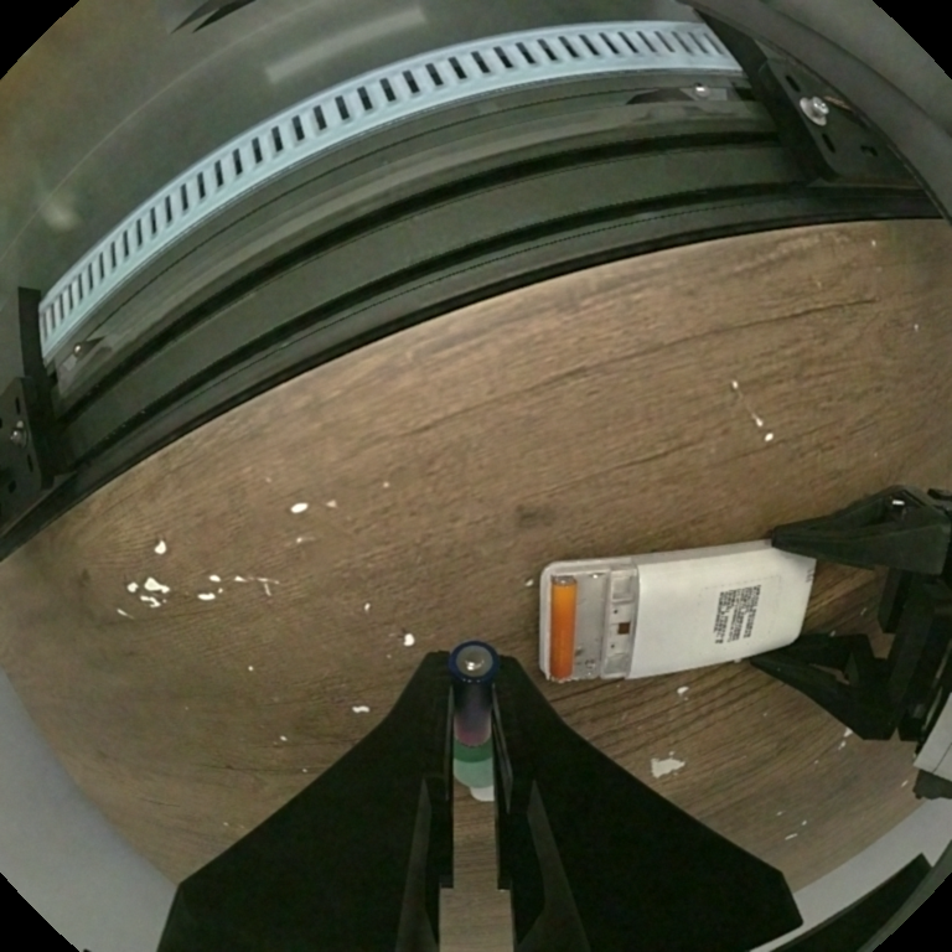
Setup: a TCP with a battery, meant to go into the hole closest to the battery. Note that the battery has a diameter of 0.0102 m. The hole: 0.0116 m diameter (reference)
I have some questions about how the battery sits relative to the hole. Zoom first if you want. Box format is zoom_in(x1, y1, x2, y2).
zoom_in(360, 660, 530, 830)
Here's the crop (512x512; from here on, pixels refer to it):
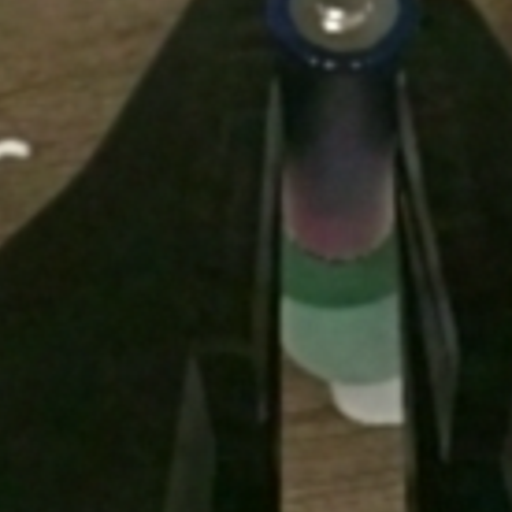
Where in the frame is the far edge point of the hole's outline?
(327, 169)
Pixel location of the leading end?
(339, 212)
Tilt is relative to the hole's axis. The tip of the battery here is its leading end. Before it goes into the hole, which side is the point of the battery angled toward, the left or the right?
It's angled toward the left.
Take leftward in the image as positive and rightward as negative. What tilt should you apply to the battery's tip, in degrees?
-4.6°
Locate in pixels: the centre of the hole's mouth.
(338, 214)
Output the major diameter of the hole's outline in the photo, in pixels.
106
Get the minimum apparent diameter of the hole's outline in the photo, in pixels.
93
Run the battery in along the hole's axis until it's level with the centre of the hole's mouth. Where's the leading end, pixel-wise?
(353, 273)
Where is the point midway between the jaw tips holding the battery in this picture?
(342, 57)
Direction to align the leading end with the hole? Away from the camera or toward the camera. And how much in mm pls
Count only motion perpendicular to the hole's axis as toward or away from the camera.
7.4 mm away
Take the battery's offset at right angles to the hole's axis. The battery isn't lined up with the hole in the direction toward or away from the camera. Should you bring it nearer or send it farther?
Farther
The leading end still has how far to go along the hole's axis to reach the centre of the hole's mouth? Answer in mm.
19.2 mm
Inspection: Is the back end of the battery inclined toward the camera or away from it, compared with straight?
The back end is inclined 3.0° toward the camera.
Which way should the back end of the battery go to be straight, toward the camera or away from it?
Away from the camera, by 3.0°.
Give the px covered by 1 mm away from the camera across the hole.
8.0
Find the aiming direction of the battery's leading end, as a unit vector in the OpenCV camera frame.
[-0.01, 0.80, 0.60]
